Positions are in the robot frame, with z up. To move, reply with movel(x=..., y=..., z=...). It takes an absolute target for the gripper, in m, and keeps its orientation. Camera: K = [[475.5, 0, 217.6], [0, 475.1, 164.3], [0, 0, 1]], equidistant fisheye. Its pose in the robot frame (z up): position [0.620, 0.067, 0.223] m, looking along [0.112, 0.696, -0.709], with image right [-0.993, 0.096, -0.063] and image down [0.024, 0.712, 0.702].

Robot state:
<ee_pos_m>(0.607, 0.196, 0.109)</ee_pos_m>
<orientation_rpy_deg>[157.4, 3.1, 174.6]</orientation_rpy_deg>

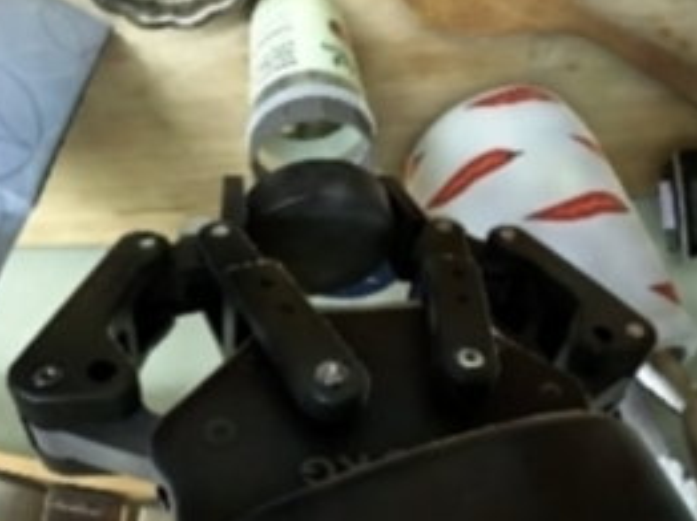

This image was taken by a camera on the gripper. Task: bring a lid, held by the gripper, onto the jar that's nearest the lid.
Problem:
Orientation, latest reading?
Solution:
[157.4, 3.1, 174.6]
